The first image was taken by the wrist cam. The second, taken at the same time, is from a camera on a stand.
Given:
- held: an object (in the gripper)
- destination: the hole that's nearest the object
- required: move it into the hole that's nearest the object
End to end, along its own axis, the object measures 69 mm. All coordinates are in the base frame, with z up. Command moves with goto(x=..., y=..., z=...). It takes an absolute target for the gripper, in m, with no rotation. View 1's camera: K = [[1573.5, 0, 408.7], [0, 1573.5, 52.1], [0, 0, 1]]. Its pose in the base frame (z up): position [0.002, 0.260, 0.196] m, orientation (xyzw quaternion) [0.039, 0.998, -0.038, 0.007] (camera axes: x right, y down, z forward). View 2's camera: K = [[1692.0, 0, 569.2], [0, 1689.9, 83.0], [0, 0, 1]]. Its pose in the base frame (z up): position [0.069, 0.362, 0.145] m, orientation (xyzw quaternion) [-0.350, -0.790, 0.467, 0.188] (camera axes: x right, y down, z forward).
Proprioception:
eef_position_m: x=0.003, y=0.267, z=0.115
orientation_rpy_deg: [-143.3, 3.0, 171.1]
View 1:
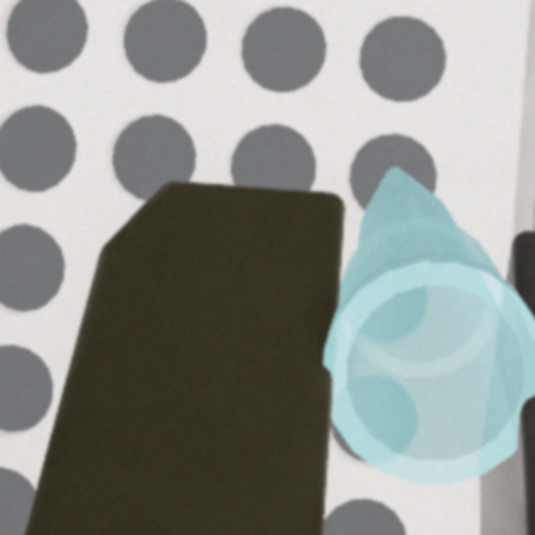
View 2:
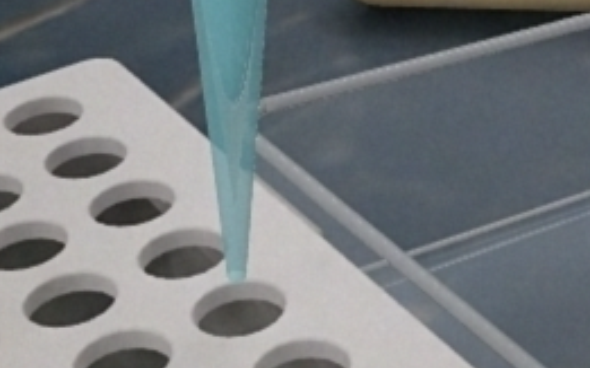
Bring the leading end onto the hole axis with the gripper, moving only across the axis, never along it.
goto(x=0.003, y=0.267, z=0.115)

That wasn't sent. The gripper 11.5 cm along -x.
goto(x=-0.112, y=0.267, z=0.115)

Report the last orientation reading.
[-143.3, 3.0, 171.1]
